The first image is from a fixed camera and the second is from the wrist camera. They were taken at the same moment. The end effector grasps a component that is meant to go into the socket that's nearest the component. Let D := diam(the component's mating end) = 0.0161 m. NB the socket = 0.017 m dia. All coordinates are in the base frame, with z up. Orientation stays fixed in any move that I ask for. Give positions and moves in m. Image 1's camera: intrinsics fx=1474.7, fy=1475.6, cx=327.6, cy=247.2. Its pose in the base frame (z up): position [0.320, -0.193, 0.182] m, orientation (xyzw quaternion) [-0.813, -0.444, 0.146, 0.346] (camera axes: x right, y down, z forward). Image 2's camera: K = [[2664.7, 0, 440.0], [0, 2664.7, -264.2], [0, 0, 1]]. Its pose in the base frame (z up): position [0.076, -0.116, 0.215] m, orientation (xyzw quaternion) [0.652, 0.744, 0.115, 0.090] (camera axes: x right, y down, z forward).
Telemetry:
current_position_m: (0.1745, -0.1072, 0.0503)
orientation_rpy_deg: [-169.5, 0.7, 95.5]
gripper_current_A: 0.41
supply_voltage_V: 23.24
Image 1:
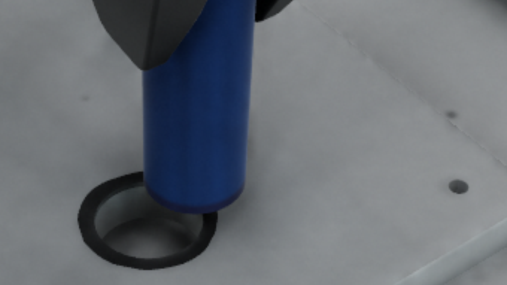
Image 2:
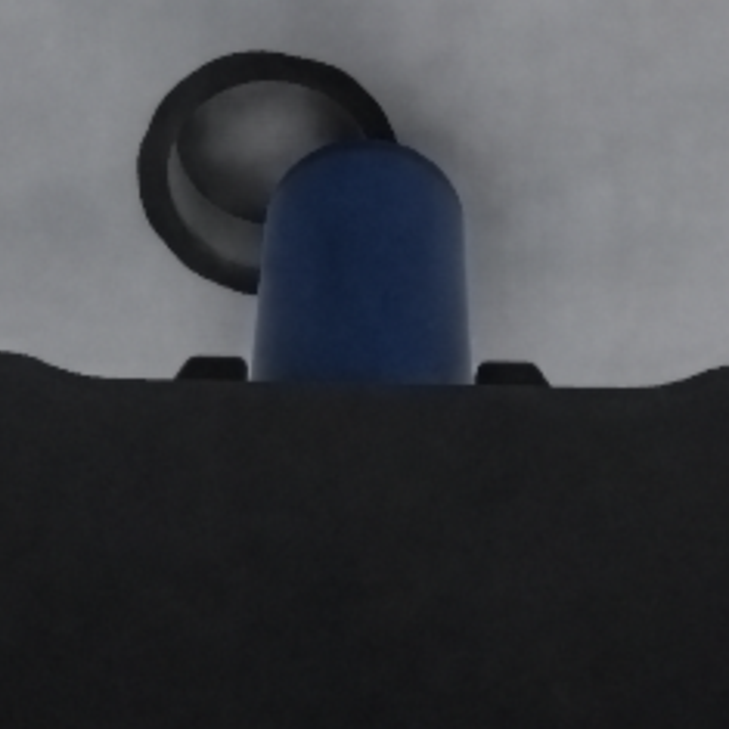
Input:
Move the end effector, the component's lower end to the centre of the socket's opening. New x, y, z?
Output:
(0.1737, -0.1151, 0.0450)

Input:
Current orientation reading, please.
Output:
[-169.5, 0.7, 95.5]
